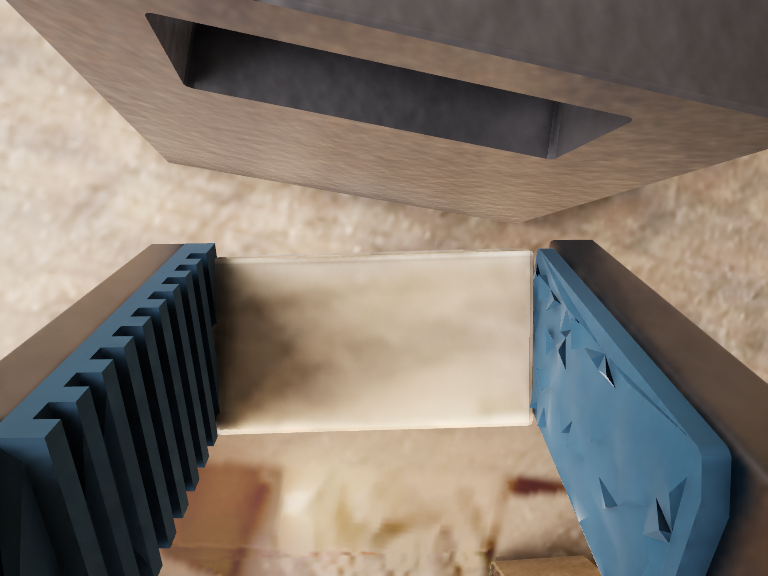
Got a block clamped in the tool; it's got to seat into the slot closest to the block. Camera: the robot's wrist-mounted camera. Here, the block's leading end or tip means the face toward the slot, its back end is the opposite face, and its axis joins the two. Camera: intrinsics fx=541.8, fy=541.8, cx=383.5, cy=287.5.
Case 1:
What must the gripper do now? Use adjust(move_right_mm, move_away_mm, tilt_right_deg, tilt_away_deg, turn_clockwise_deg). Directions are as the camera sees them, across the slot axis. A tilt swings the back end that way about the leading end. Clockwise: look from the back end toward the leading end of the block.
adjust(-0.4, -21.5, -10, -6, 10)
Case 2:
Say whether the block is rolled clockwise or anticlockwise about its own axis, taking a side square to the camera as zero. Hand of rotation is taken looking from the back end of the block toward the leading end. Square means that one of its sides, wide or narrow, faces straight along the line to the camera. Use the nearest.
Anticlockwise
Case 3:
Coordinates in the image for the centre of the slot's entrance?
(391, 101)
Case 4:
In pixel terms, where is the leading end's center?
(372, 251)
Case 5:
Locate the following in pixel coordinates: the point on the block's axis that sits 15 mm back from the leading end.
(375, 352)
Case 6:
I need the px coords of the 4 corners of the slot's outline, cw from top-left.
(142, 10), (636, 118), (553, 160), (184, 86)
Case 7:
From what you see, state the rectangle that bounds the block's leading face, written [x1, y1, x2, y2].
[207, 246, 535, 257]
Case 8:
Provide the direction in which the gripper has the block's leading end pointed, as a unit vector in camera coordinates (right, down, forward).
[-0.03, -1.00, -0.08]
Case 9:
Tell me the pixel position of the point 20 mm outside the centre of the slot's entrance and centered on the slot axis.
(364, 285)
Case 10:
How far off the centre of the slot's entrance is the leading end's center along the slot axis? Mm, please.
14.4 mm
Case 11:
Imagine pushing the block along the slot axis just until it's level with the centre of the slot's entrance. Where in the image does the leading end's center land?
(386, 154)
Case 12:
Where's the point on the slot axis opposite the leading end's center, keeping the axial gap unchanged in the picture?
(372, 233)
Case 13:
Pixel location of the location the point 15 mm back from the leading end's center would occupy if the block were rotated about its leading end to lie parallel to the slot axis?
(357, 353)
